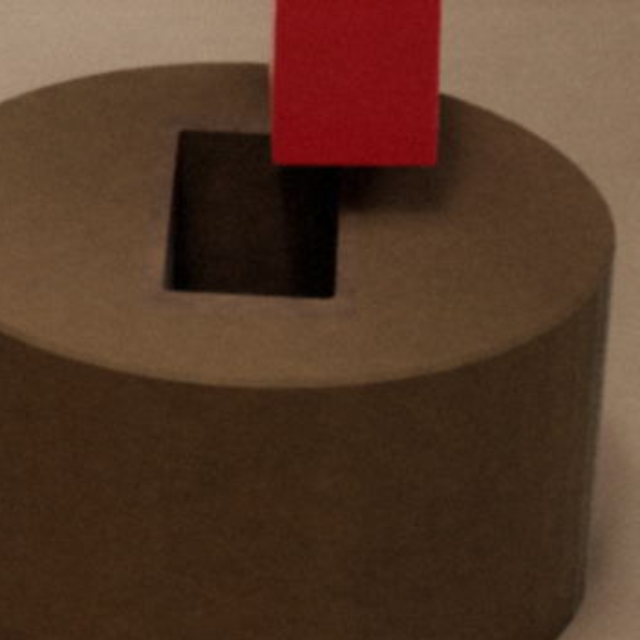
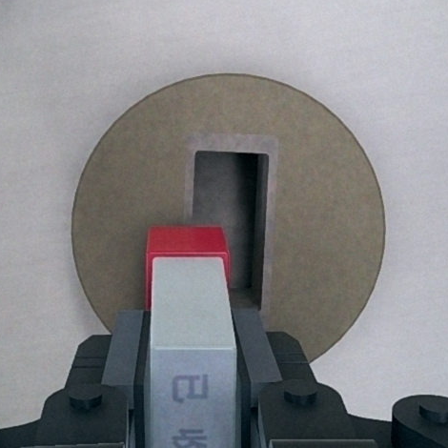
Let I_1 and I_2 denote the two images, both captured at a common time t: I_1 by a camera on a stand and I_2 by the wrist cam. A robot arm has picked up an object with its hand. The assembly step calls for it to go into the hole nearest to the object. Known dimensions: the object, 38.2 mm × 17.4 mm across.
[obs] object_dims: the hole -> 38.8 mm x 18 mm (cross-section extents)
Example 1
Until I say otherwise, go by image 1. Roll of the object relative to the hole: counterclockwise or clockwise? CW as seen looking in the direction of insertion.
counterclockwise
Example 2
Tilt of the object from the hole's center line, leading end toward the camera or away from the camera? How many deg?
8° toward
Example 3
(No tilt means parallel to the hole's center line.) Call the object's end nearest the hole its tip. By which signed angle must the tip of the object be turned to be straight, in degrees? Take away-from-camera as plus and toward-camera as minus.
+8°
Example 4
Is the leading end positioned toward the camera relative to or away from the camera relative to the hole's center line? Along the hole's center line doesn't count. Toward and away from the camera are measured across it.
away
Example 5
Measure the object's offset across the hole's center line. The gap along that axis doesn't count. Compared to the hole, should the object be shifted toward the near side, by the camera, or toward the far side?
Toward the near side, 17 mm.
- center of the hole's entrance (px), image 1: x=254, y=212
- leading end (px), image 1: x=349, y=111
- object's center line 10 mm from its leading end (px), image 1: x=351, y=23
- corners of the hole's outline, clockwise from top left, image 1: x=178, y=129, x=342, y=137, x=335, y=299, x=161, y=290
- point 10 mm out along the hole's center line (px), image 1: x=258, y=127
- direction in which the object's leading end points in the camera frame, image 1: [0.00, 0.93, 0.36]
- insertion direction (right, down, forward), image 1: [-0.01, 0.88, 0.48]
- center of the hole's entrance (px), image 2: x=228, y=231
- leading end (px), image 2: x=185, y=303
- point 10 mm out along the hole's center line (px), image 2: x=230, y=236
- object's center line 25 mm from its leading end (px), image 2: x=187, y=344
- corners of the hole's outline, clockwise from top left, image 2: x=195, y=150, x=269, y=153, x=261, y=311, x=187, y=308
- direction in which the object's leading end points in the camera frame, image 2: [-0.02, -0.18, 0.98]
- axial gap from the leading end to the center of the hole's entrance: 4 mm
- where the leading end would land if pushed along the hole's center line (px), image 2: x=185, y=300
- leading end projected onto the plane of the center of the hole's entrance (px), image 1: x=347, y=145
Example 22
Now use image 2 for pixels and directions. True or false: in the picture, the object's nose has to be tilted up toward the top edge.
False
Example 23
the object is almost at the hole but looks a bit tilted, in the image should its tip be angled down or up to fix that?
its tip should be angled down.
